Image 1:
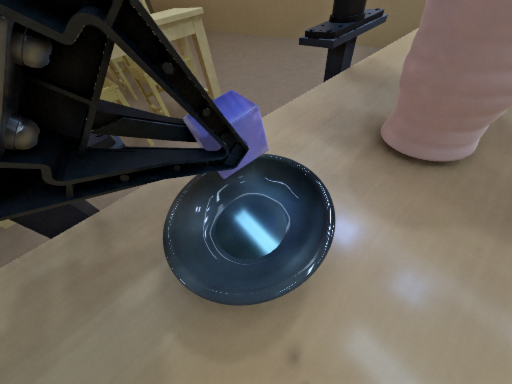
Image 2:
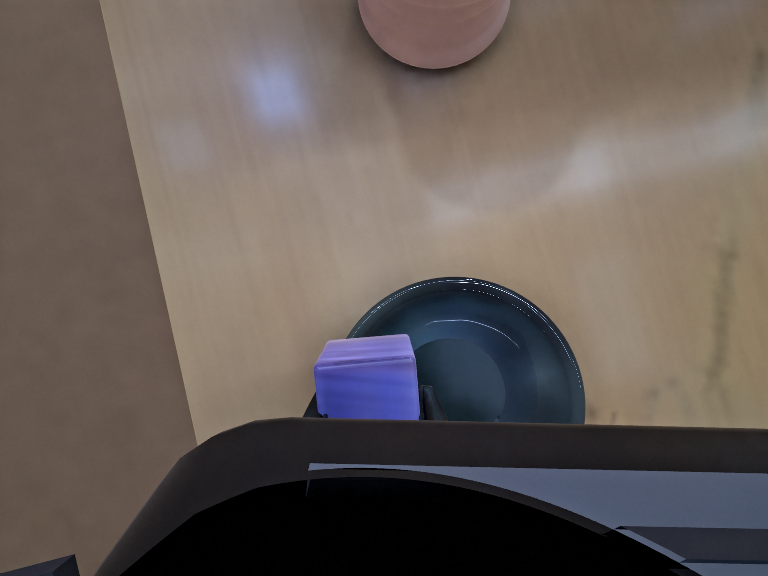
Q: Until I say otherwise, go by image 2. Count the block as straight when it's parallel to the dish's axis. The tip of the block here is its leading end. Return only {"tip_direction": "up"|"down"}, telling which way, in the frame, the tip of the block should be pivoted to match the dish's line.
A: {"tip_direction": "down"}

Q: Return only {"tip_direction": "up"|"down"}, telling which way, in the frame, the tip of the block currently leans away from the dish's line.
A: {"tip_direction": "up"}

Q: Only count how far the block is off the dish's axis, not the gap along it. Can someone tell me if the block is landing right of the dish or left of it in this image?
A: It's landing left of it.

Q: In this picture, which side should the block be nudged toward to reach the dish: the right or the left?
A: It should be nudged toward the right.

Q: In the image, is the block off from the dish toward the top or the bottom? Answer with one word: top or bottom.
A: top
